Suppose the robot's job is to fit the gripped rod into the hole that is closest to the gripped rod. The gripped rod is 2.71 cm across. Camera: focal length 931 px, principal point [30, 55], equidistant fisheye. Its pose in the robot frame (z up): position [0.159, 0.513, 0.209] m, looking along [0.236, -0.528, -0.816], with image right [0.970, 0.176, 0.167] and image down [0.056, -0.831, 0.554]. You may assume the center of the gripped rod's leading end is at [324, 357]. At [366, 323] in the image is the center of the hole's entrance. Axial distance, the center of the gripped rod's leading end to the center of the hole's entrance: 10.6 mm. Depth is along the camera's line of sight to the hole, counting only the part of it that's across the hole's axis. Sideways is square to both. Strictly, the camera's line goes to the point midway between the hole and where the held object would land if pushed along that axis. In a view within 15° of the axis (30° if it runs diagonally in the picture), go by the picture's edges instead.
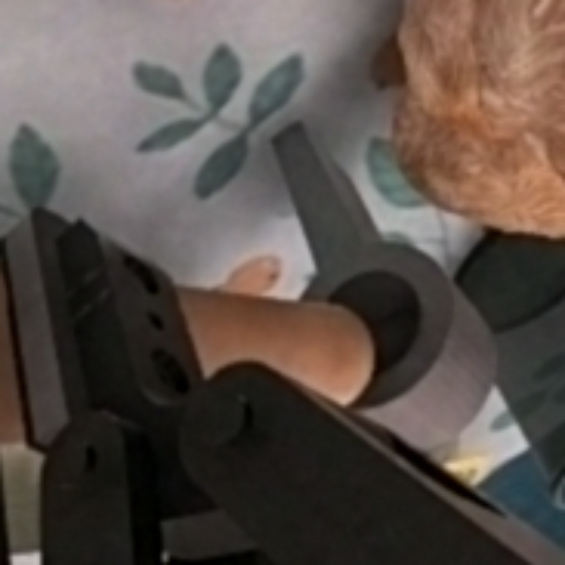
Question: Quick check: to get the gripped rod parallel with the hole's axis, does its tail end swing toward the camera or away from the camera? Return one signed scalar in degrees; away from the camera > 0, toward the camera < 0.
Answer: 17
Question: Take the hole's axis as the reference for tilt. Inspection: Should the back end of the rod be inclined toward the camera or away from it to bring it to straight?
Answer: The back end should be inclined 17° away from the camera.
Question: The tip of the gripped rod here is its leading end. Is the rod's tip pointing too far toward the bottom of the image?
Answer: No
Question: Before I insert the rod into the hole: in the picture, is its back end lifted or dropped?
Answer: Dropped
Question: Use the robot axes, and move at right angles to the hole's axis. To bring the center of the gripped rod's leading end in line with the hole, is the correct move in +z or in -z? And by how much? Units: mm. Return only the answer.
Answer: -z, 7.9 mm
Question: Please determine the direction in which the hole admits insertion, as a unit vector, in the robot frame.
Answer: [0.78, -0.63, 0.00]
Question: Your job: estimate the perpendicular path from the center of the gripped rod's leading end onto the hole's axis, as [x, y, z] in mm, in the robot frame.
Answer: [7.4, 9.1, -7.9]
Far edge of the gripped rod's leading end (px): [285, 327]
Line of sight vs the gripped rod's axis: 22°
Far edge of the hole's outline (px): [330, 294]
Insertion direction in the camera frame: [0.65, 0.56, 0.51]
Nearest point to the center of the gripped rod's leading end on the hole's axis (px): [350, 308]
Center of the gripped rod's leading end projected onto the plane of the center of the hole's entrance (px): [341, 370]
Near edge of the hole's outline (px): [405, 355]
